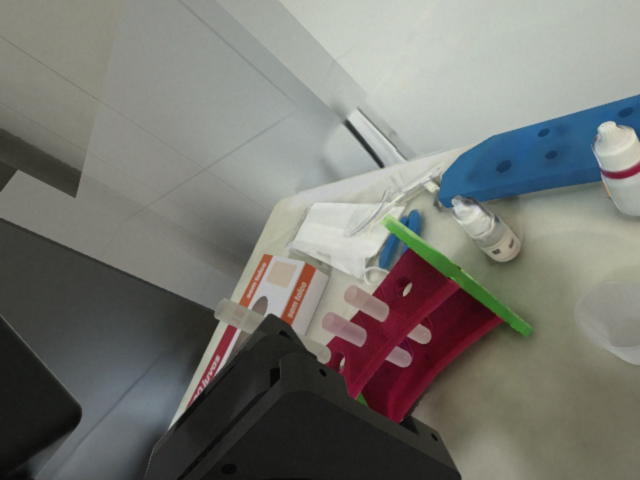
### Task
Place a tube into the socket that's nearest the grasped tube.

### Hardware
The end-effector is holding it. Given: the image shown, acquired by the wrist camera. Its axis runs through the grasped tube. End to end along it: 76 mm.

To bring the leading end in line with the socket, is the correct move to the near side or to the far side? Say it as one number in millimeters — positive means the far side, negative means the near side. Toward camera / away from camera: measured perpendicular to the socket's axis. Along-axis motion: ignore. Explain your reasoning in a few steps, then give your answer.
Leading end at (328, 357), socket at (336, 361)
Gap along the axis ≈ 10.0 mm
Pushed straight in, it lands at (339, 362)
Its miss has a component of 3.4 px to the near side
Scale that way ≈ 1.08 px/mm
Offset = 3.4 / 1.08 = 3.1 mm
Answer: 3.1
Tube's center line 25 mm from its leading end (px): (297, 343)
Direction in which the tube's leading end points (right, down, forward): [0.72, 0.49, 0.48]
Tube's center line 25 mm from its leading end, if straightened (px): (297, 344)
